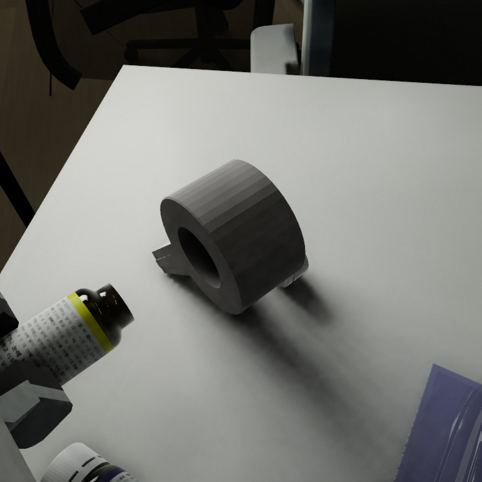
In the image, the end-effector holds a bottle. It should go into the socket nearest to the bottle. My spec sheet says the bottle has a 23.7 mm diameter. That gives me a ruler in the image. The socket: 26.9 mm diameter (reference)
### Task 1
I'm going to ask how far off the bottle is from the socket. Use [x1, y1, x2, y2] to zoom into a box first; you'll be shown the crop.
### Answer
[0, 160, 250, 410]
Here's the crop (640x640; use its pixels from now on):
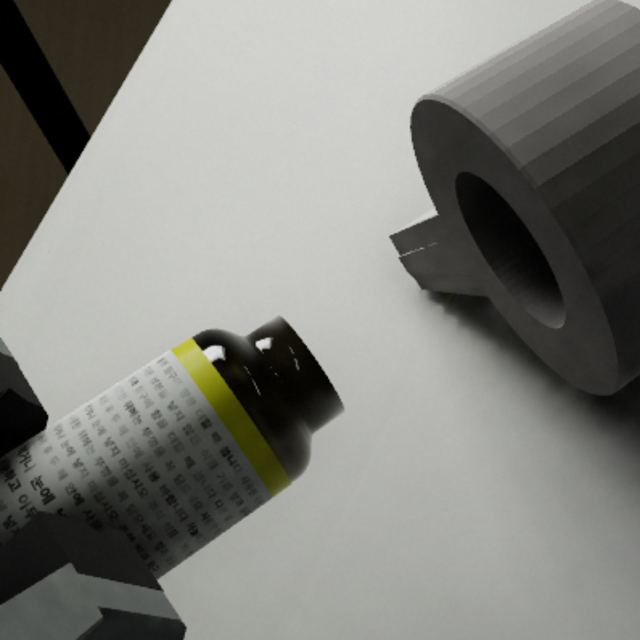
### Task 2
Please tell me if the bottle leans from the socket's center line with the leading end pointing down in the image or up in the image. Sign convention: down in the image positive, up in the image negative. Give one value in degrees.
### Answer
-1
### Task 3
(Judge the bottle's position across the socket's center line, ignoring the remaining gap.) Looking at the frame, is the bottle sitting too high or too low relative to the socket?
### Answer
Too high
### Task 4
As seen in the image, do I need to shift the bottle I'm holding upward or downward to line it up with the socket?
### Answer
downward
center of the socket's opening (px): x=508, y=251
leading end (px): x=311, y=363
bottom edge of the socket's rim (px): x=559, y=327
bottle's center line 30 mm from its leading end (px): x=108, y=499
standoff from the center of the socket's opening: 3.22 cm
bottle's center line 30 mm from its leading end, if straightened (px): x=106, y=496
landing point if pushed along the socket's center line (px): x=502, y=240
